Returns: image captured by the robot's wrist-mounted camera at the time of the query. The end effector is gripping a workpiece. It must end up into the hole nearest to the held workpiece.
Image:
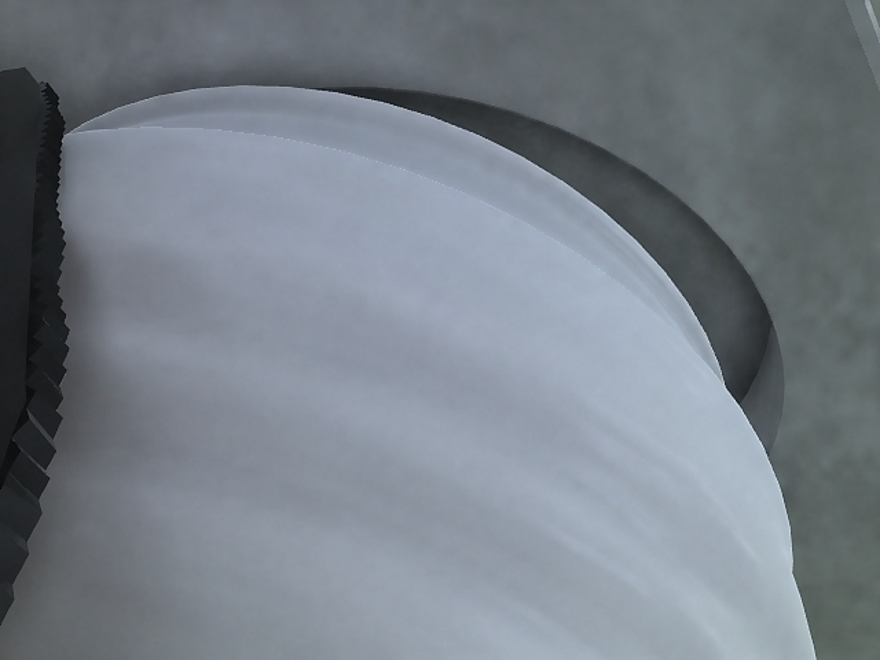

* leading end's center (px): [344, 418]
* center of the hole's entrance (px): [406, 403]
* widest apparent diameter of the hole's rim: 740 px
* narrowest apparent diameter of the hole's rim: 489 px
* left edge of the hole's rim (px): [55, 314]
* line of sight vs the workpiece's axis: 51°
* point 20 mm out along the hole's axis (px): [359, 608]
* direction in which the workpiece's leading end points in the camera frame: [0.20, -0.66, 0.72]
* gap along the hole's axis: 11 mm
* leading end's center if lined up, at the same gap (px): [382, 508]
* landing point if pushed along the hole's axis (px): [374, 312]
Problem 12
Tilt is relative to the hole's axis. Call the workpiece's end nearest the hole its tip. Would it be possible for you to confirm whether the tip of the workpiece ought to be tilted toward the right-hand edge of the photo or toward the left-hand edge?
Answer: It ought to be tilted toward the left-hand edge.
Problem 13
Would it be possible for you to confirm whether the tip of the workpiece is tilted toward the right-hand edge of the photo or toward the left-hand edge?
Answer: It is tilted toward the right-hand edge.
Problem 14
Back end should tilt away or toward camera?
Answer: away
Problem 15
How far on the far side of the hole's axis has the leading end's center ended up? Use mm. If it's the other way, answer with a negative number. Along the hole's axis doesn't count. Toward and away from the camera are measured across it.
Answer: -10
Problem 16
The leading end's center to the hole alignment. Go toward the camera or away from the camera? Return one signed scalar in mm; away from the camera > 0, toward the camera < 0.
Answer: 10
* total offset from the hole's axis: 11 mm
